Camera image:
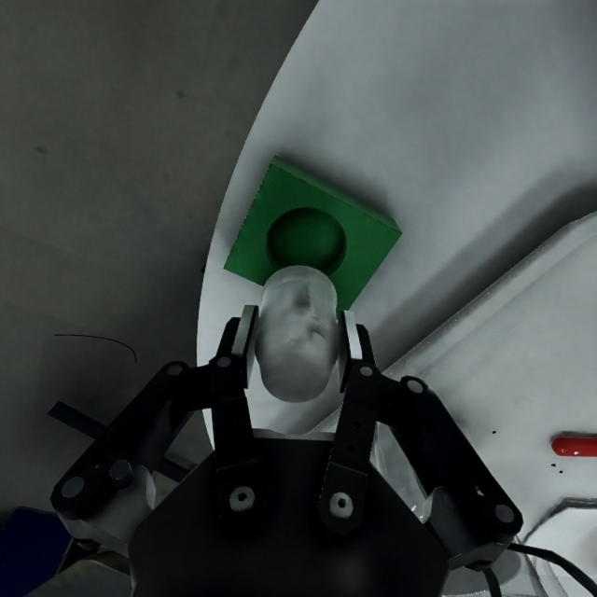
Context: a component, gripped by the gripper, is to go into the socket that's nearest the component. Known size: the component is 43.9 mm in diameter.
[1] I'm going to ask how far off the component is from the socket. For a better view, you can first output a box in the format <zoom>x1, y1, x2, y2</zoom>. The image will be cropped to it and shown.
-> <zoom>140, 110, 450, 420</zoom>
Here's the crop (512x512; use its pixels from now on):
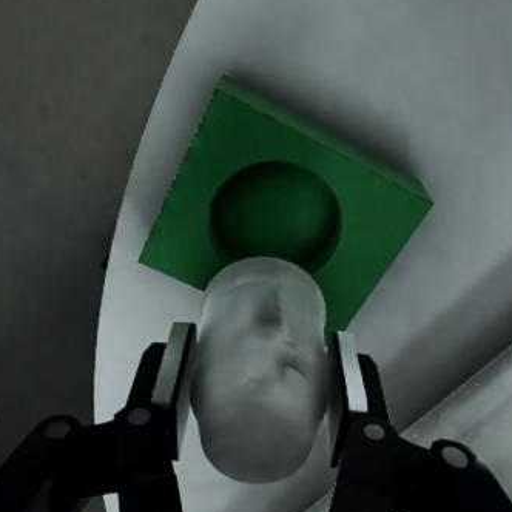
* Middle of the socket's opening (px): [274, 227]
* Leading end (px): [263, 312]
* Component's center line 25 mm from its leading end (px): [261, 350]
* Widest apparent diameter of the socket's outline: 135 px
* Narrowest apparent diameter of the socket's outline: 124 px
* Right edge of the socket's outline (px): [341, 228]
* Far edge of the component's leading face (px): [262, 364]
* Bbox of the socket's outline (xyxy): [207, 160, 341, 286]
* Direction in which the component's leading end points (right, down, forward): [0.03, -0.48, 0.88]
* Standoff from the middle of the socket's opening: 9.4 mm
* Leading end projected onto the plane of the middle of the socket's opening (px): [263, 299]
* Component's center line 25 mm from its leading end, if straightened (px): [261, 353]
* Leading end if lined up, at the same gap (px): [274, 238]
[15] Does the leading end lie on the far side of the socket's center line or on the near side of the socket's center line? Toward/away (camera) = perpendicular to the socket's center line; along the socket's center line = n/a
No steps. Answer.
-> Far side
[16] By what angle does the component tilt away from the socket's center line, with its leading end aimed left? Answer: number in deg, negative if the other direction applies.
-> -1
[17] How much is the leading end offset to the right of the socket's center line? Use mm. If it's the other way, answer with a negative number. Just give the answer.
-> -3.4
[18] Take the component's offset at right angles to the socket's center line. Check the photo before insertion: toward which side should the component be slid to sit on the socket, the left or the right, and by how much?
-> The right, 3.4 mm
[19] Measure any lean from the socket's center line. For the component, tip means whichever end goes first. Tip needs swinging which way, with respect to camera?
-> Toward the camera.
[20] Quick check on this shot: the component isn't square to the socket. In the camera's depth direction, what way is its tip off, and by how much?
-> Away from the camera, 2°
